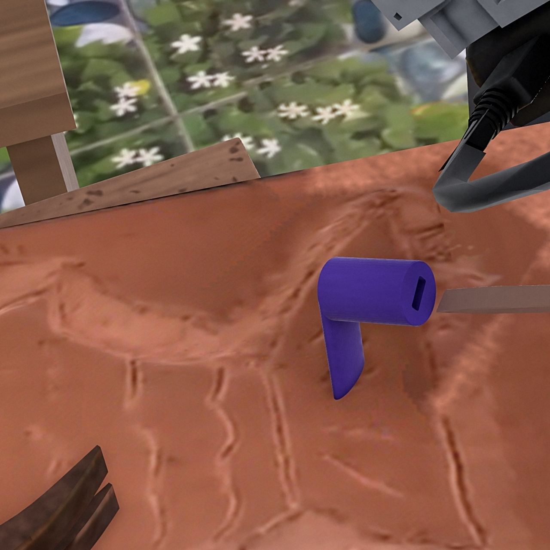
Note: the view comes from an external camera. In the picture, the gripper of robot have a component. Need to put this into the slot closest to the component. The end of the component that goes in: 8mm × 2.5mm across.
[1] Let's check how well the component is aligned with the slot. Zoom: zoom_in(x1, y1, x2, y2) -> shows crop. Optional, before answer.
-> zoom_in(350, 220, 530, 400)
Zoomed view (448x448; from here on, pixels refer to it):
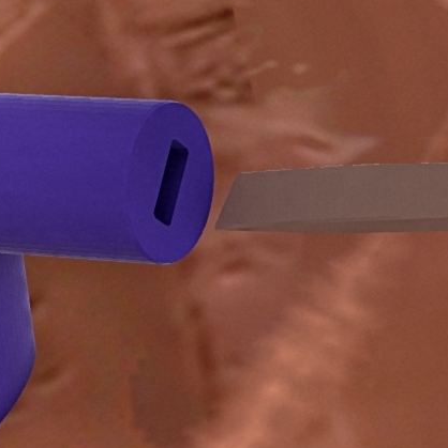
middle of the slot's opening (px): (171,182)
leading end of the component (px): (227,201)
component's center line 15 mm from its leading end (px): (342,199)
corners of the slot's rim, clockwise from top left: (172,137), (189,150), (169,228), (152,215)
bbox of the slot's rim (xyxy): [152, 137, 189, 228]
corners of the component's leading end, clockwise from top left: (237,170), (241,175), (216,232), (213,227)
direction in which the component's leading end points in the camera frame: [-0.76, 0.03, 0.65]
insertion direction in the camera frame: [-0.79, -0.04, 0.61]
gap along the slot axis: 2.6 mm
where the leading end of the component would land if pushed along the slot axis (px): (207,200)

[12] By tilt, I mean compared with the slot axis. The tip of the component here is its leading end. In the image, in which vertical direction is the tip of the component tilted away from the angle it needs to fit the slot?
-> Down

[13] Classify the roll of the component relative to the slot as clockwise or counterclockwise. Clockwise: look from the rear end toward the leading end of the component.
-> clockwise

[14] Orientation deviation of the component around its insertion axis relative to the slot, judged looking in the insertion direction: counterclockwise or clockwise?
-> clockwise

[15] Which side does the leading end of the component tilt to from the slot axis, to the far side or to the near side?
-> far side

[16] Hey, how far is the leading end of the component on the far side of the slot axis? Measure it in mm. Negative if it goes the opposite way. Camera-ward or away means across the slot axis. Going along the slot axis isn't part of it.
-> 7.6
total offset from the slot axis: 7.8 mm
